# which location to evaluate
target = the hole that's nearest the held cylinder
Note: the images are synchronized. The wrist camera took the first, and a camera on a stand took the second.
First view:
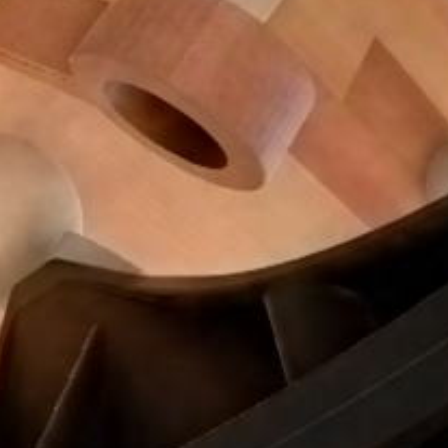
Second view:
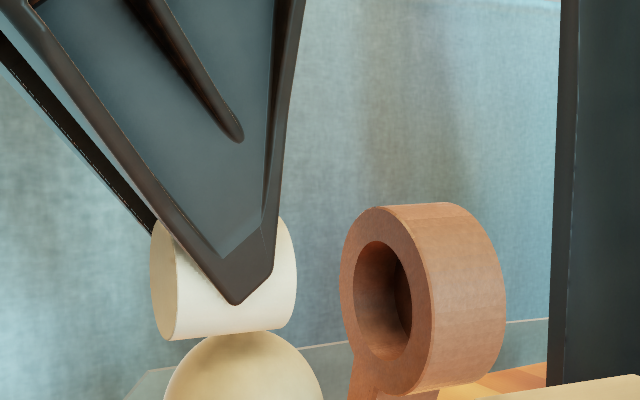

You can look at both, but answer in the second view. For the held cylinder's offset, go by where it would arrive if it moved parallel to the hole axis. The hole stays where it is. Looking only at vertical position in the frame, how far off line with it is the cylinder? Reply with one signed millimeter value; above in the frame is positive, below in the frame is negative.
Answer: +10.8 mm

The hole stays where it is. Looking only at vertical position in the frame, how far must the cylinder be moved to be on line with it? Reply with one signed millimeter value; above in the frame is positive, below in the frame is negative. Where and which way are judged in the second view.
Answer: -10.8 mm

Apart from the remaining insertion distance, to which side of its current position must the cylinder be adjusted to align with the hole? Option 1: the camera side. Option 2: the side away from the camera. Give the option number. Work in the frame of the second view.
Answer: 2

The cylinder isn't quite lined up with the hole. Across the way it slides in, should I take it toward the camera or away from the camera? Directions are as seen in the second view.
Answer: away
